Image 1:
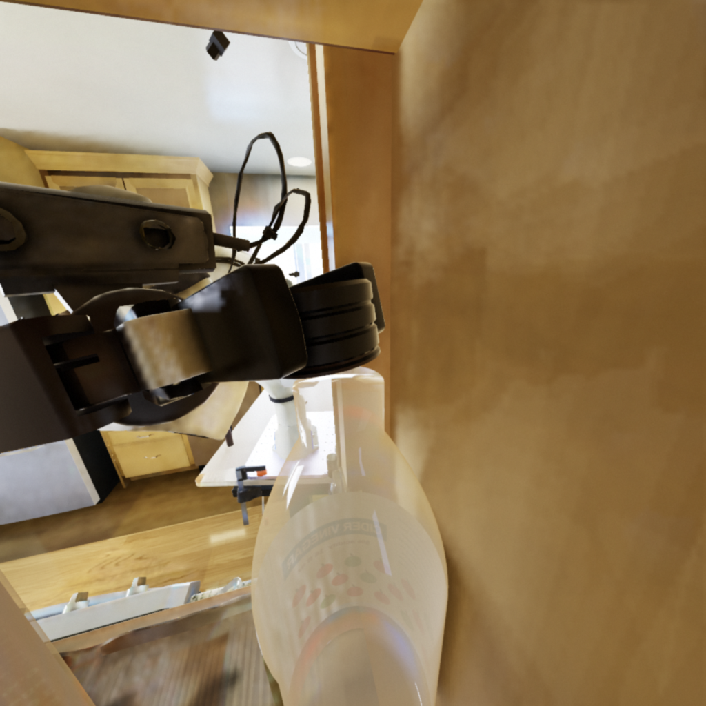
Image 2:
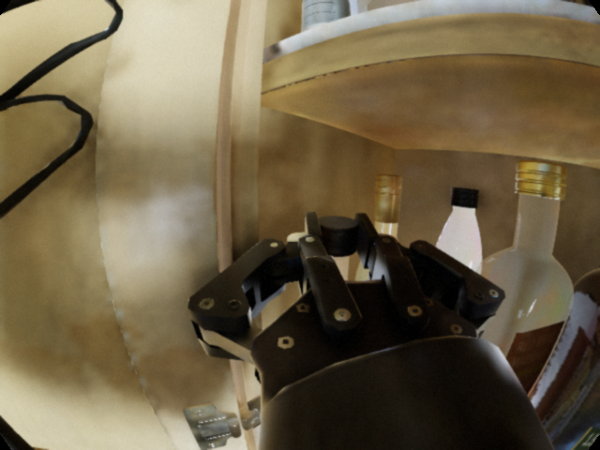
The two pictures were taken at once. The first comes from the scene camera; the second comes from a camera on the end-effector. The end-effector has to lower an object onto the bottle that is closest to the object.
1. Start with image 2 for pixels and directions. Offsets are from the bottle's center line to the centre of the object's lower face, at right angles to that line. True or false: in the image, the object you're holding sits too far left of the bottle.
False
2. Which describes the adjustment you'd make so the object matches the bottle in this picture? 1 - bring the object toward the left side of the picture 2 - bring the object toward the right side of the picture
1
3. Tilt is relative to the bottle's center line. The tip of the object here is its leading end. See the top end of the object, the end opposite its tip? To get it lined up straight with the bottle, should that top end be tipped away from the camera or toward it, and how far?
Away from the camera, 8 degrees.
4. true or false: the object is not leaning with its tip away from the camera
false
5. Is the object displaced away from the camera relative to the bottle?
No
